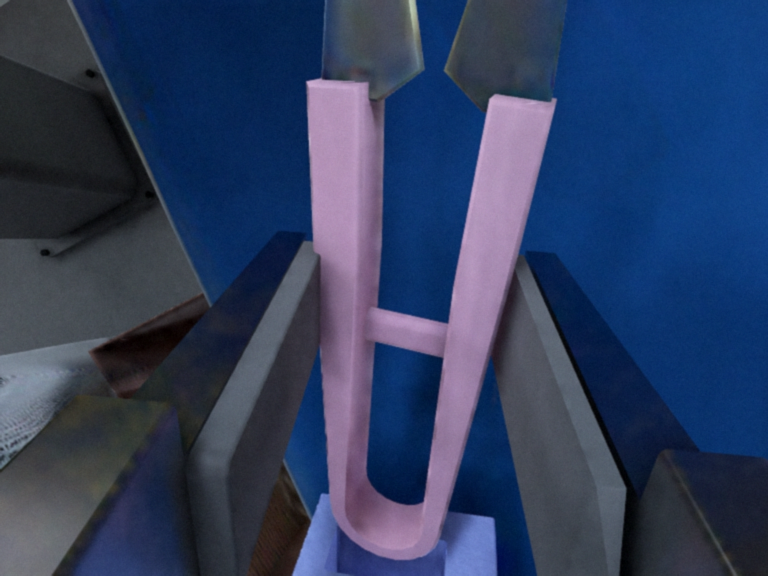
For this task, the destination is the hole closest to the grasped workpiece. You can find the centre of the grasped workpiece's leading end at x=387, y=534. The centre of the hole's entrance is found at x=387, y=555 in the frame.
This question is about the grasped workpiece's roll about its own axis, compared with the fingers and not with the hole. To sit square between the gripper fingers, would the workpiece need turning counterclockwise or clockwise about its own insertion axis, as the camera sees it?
Counterclockwise

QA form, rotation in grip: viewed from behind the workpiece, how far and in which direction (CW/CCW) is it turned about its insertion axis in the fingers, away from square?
15° CW

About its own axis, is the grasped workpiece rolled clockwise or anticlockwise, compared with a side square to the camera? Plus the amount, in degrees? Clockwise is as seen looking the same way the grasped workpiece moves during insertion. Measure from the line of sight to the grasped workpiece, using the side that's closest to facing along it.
clockwise, 13 deg

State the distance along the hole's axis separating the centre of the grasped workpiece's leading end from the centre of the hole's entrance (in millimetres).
7 mm

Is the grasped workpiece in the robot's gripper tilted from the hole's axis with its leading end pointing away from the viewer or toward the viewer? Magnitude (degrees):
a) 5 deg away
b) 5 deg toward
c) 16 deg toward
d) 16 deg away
a

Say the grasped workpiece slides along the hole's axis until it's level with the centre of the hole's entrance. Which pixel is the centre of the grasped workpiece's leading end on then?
x=386, y=564

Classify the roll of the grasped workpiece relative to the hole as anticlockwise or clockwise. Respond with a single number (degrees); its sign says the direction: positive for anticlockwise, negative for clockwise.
-9

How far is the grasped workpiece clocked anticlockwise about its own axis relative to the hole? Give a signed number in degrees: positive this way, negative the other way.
-9

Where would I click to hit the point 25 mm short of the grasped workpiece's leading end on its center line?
x=398, y=430

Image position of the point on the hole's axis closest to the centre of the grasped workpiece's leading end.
x=388, y=526

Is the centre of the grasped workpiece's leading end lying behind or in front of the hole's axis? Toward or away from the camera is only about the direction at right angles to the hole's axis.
in front

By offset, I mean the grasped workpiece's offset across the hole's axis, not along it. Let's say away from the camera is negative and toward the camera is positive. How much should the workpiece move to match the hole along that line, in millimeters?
-2 mm
